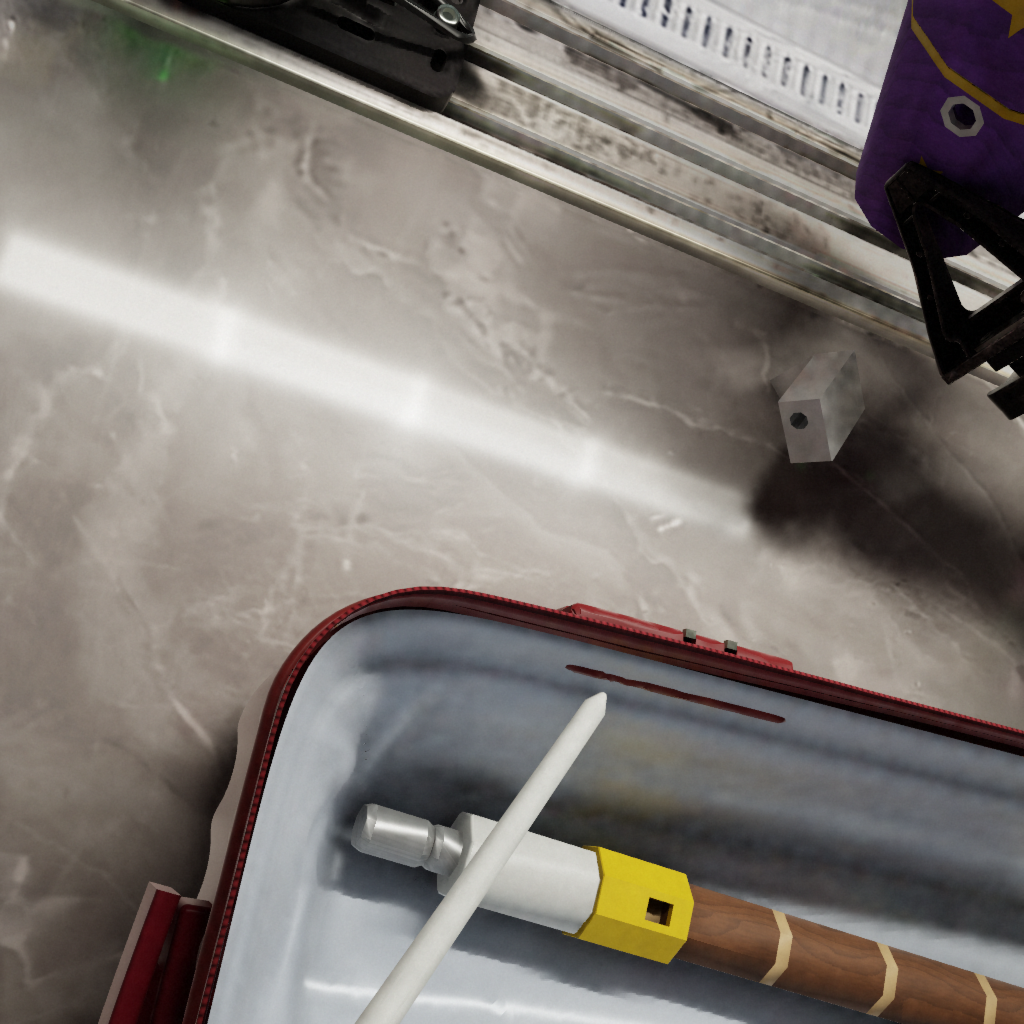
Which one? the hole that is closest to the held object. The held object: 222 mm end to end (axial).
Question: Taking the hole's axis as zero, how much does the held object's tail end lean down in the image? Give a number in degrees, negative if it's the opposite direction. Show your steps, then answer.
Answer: Leading end at (603, 695)
50 mm back along its center line: (526, 806)
If it were straight, that would be at (506, 829)
The difference has a component of 26.8 px up in the image
At about 3.22 px/mm, that's 26.8 / 3.22 = 8.3 mm
Its tail end leans asin(8.3 / 50) = 10° that way, so its leading end points down in the image
Answer: -10

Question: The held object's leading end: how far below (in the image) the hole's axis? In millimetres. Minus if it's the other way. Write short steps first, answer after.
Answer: Leading end at (603, 695), hole at (798, 420)
Gap along the axis ≈ 183.5 mm
Pushed straight in, it lands at (808, 409)
Its miss has a component of 13.6 px up in the image
Scale that way ≈ 2.39 px/mm
Offset = 13.6 / 2.39 = 5.7 mm
Answer: -5.7

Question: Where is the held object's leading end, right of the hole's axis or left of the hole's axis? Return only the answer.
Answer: right

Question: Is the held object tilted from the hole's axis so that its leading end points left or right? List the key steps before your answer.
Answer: Leading end at (603, 695)
50 mm back along its center line: (526, 806)
If it were straight, that would be at (506, 829)
The difference has a component of 18.9 px right
At about 4.39 px/mm, that's 18.9 / 4.39 = 4.3 mm
Its tail end leans asin(4.3 / 50) = 5° that way, so its leading end points left
Answer: left

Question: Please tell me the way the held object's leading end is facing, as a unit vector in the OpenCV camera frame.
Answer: [0.40, -0.34, 0.85]

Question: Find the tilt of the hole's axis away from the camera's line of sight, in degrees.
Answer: 29 degrees

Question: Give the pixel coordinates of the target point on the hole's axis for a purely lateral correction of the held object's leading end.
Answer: (591, 708)
